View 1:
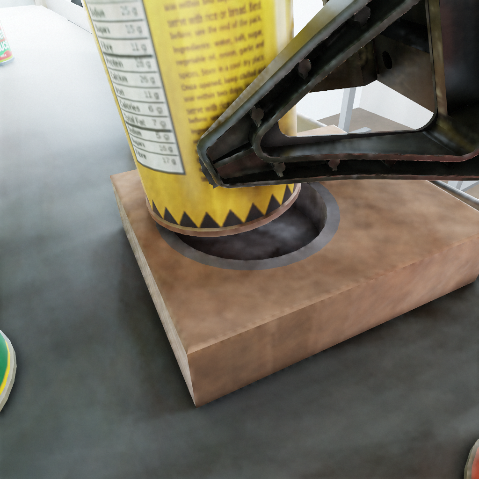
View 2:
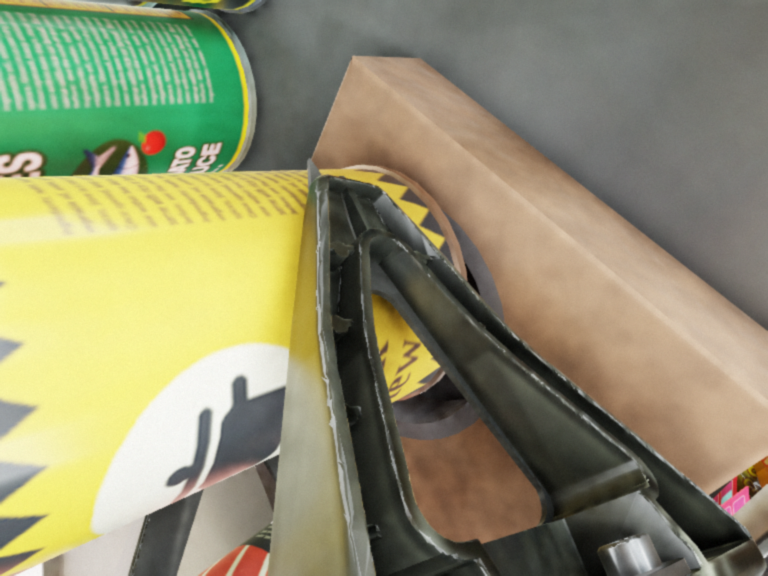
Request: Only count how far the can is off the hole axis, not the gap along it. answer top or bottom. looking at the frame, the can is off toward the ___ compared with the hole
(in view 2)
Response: top
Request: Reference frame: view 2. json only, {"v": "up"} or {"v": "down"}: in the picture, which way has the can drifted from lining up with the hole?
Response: {"v": "up"}
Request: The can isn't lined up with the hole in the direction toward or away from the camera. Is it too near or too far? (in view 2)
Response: Too near
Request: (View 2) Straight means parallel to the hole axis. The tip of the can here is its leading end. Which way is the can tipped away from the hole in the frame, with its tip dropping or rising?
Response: dropping
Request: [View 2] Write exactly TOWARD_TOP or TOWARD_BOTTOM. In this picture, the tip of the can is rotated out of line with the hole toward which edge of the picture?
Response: TOWARD_BOTTOM
